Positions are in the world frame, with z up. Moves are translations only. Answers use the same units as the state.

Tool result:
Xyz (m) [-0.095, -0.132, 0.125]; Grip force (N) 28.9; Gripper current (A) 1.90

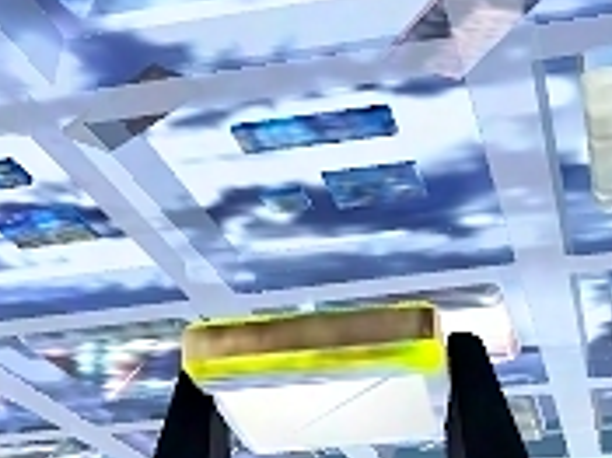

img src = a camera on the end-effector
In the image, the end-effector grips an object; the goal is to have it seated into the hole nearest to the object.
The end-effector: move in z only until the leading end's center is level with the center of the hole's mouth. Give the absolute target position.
[-0.095, -0.132, 0.109]
